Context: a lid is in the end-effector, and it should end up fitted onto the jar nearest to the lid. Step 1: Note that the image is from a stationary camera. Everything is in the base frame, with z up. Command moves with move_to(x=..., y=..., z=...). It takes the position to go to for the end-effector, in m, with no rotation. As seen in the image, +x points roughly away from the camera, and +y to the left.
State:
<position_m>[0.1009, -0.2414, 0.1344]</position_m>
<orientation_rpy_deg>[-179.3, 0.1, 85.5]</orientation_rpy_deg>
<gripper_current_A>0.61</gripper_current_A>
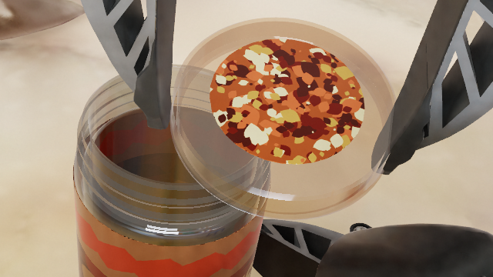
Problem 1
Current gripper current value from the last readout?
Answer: 0.61 A
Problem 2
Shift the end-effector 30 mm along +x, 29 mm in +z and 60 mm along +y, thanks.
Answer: move_to(x=0.1309, y=-0.1814, z=0.1634)
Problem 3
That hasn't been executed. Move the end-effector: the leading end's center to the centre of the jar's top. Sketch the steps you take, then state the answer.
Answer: Now at [0.1009, -0.2414, 0.1344]
Move by [0.0043, 0.0310, -0.0081]
x: 0.1009 + 0.0043 = 0.1052
y: -0.2414 + 0.0310 = -0.2104
z: 0.1344 - 0.0081 = 0.1263
Answer: move_to(x=0.1052, y=-0.2104, z=0.1263)
